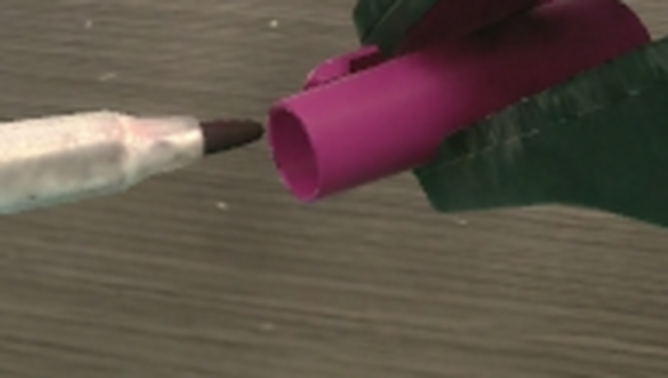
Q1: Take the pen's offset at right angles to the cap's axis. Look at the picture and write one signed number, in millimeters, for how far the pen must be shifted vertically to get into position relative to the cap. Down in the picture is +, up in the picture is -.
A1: +3.2 mm
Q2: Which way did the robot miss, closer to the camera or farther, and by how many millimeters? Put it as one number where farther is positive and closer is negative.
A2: +1.5 mm
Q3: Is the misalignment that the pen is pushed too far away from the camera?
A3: Yes
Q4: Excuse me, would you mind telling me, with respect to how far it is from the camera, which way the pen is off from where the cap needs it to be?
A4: Too far from the camera
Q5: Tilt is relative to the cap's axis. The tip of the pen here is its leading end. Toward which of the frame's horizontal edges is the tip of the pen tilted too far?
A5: Toward the bottom edge
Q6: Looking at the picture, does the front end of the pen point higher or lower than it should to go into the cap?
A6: lower
